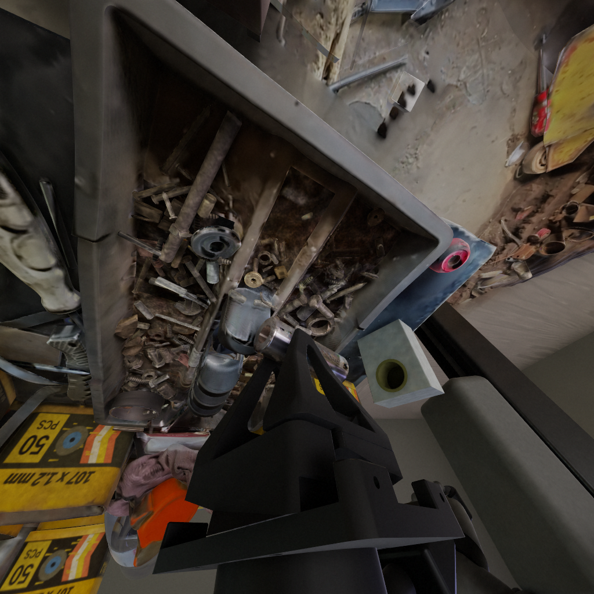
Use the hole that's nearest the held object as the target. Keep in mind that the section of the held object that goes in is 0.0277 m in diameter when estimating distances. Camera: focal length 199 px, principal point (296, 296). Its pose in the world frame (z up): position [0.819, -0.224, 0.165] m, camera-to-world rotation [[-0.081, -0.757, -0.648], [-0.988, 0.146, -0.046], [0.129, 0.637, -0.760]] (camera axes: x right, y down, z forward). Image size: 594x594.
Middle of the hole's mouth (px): (390, 375)
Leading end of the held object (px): (336, 370)
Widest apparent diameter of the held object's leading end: 31 px
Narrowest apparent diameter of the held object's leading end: 23 px
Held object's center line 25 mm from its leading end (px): (317, 361)
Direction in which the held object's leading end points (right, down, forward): [0.73, 0.49, 0.48]
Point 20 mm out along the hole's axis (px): (381, 370)
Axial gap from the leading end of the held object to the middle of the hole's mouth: 84.4 mm
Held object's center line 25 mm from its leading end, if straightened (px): (317, 363)
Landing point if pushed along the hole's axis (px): (386, 389)

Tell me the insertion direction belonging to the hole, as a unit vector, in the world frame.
[-0.71, -0.70, 0.00]

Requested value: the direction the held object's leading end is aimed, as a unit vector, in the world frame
[-0.74, -0.67, 0.04]

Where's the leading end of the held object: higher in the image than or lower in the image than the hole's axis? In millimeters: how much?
17.1 mm lower

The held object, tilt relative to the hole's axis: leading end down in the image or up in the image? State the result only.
Down

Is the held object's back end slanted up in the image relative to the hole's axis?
Yes
